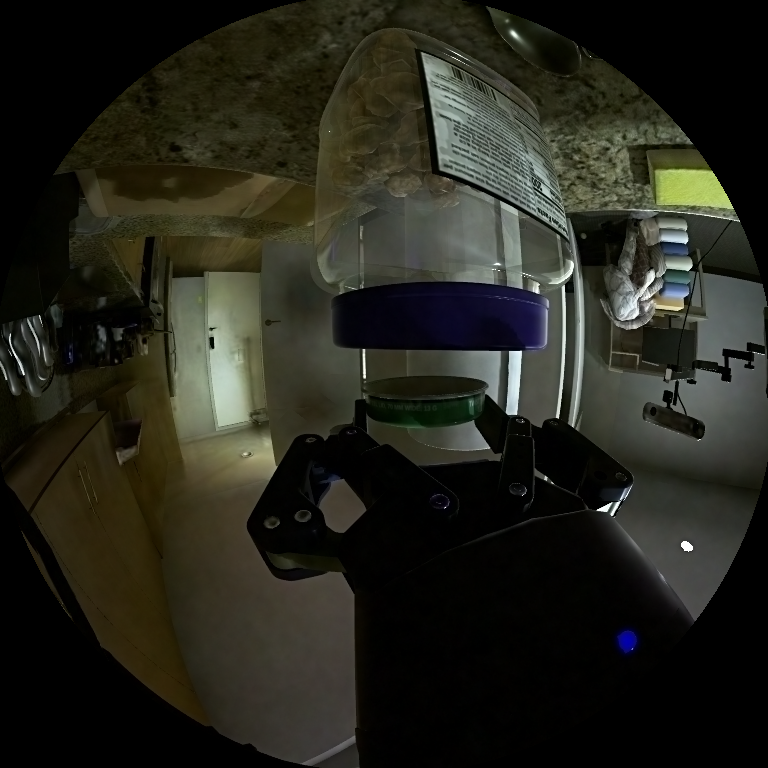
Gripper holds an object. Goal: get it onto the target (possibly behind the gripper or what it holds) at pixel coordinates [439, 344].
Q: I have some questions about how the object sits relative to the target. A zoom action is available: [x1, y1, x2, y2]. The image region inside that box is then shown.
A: [220, 220, 630, 630]
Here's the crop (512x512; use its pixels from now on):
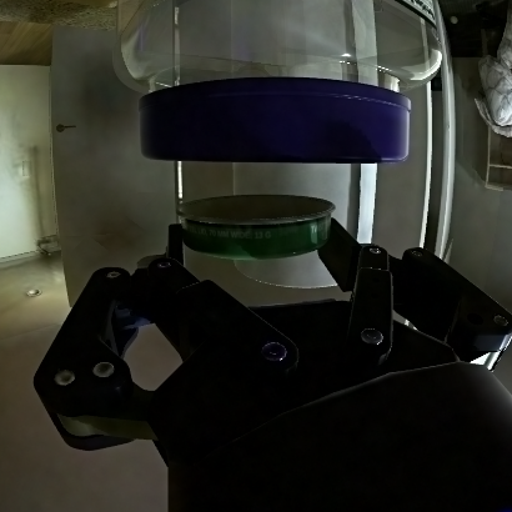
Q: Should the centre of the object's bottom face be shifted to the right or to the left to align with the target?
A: Right
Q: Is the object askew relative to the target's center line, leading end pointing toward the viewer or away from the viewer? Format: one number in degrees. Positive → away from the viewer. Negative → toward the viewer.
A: 1
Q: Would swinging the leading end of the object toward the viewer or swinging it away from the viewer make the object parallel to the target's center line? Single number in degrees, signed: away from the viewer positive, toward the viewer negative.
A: -1
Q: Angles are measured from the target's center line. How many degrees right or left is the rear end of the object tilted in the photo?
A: 2° right.
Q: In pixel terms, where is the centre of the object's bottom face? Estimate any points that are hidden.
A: (255, 204)
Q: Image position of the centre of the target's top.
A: (274, 155)
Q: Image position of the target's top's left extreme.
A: (150, 156)
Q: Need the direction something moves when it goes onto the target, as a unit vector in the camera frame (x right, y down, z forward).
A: [-0.02, -0.98, -0.18]
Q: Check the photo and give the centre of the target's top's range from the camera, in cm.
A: 14.8 cm
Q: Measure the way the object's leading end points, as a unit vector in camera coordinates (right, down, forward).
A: [-0.04, -0.99, -0.15]
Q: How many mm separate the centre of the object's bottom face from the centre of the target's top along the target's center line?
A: 22.9 mm
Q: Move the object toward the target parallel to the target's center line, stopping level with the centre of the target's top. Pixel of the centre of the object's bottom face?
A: (255, 155)
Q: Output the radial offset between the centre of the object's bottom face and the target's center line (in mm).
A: 11.4 mm
